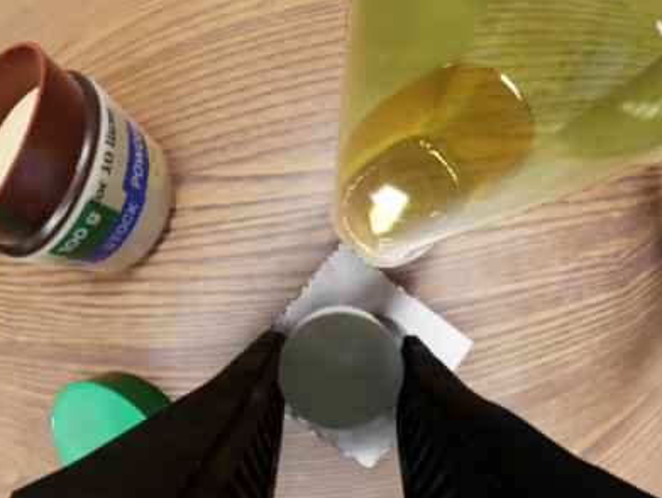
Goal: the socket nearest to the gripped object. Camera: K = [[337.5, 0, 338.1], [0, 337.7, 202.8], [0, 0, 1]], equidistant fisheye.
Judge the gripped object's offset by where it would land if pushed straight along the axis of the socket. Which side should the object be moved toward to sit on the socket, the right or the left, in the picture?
right

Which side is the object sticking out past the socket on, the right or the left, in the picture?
left

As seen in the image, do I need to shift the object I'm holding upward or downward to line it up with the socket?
downward
